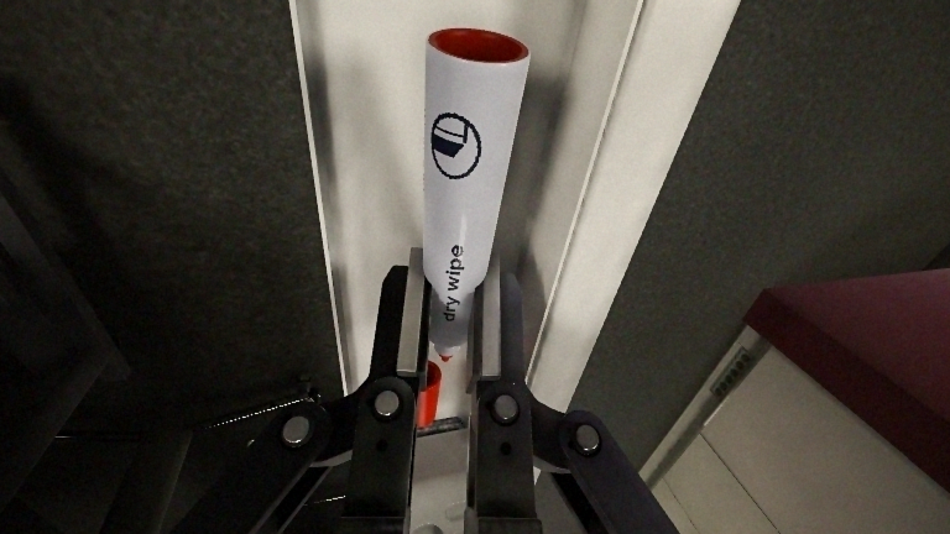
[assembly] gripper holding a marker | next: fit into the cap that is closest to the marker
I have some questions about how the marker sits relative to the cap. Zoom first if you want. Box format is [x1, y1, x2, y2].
[360, 290, 490, 420]
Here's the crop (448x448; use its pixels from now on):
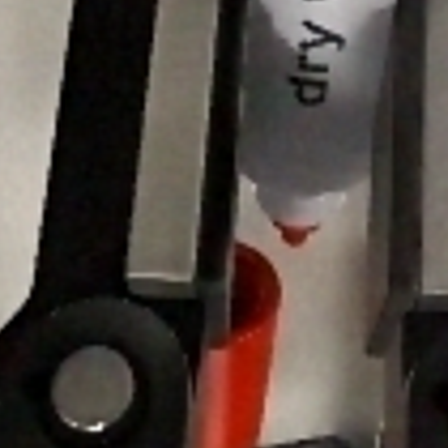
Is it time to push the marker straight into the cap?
No. Tilt the marker's tail end 12° to the far side, pivoting on its leading end. Shift the marker 9 mm left. Then push it straight in.
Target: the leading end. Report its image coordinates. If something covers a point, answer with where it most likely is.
(293, 243)
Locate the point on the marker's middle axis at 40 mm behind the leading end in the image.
(315, 36)
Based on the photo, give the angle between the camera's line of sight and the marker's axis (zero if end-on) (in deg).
28°
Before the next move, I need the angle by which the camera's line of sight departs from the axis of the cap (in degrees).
39°
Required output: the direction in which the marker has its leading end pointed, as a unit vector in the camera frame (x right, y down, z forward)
[-0.11, 0.67, 0.73]
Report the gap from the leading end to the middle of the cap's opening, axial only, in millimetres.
7 mm
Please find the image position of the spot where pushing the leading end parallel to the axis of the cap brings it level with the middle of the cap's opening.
(290, 282)
